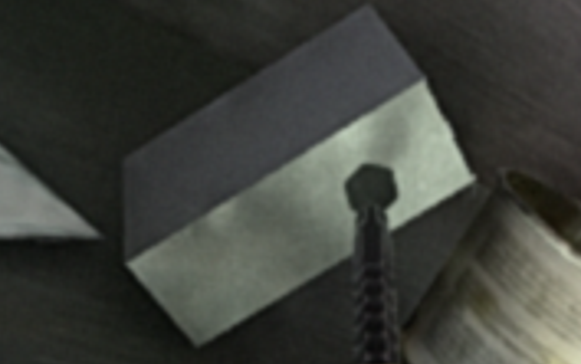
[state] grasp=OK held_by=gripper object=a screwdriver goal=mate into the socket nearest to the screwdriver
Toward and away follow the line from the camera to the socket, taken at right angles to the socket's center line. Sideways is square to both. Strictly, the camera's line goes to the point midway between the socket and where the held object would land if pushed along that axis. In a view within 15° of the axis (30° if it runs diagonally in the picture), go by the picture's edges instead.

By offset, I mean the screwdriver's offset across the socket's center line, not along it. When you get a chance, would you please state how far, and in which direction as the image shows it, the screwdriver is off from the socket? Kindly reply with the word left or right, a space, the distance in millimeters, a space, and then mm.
left 1 mm
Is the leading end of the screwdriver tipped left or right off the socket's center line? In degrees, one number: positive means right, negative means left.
10
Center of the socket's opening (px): (371, 190)
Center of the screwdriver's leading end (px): (371, 205)
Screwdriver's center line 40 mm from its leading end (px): (375, 328)
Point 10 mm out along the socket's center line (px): (383, 214)
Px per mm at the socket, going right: 5.8
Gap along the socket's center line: 4 mm
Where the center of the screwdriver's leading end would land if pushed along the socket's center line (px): (366, 194)
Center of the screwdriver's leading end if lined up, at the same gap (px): (376, 200)
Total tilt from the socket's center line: 10°
